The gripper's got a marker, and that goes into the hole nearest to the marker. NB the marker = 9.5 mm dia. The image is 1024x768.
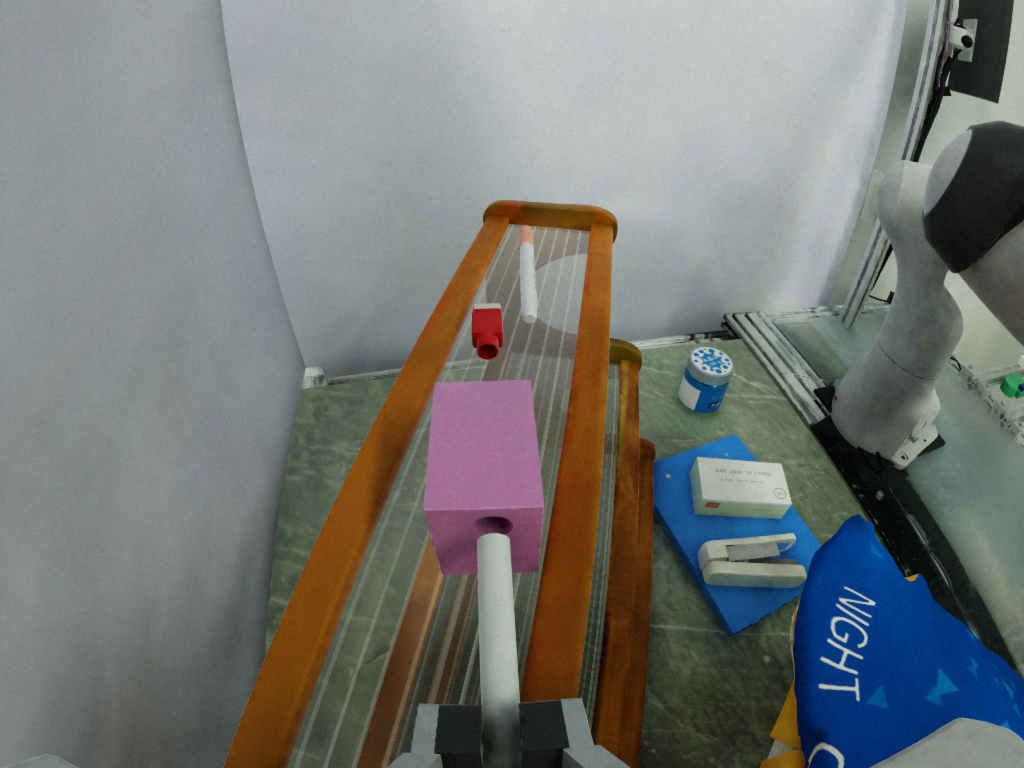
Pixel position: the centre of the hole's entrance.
(492, 527)
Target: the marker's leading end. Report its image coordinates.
(493, 541)
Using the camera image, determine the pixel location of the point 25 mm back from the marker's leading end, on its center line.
(496, 621)
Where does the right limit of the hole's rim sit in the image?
(513, 526)
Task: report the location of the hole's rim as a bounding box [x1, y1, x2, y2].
[472, 516, 513, 537]
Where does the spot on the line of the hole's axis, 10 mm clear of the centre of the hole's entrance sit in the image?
(493, 555)
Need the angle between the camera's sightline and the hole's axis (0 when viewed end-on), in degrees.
59
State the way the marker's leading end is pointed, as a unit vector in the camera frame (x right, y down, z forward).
[-0.05, -0.68, 0.73]
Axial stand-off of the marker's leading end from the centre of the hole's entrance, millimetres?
6.8 mm
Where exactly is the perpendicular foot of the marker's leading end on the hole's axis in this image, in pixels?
(493, 546)
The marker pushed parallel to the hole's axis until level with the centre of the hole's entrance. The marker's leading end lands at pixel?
(493, 521)
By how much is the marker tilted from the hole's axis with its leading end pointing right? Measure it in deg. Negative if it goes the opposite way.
0
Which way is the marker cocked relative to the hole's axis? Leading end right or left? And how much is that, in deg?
0 deg
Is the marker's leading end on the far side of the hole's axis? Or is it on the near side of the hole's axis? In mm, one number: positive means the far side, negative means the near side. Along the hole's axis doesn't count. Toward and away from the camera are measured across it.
-3.3
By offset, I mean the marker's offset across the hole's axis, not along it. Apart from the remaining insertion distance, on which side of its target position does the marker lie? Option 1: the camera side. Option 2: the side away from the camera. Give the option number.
1
